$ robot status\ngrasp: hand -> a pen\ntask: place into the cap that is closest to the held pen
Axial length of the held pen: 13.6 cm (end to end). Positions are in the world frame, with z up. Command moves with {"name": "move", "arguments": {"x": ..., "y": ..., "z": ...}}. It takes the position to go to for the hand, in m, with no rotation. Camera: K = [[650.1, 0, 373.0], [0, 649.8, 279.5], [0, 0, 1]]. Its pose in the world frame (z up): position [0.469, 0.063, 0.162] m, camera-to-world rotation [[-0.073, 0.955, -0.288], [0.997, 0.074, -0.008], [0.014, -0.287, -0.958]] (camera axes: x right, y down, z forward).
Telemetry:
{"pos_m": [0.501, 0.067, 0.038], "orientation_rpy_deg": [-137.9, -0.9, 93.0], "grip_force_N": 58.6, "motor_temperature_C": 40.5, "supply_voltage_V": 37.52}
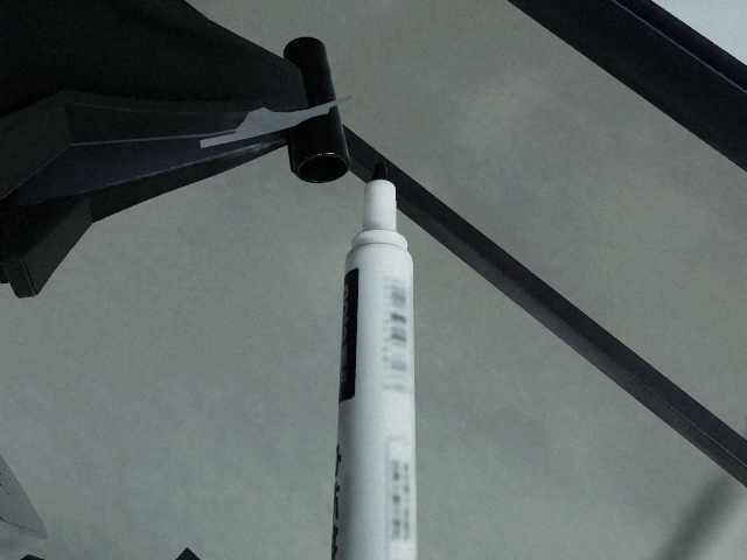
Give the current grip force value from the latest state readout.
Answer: 58.6 N

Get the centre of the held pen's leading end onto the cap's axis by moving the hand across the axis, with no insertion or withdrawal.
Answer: {"name": "move", "arguments": {"x": 0.505, "y": 0.054, "z": 0.031}}

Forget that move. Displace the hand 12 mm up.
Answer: {"name": "move", "arguments": {"x": 0.501, "y": 0.067, "z": 0.050}}
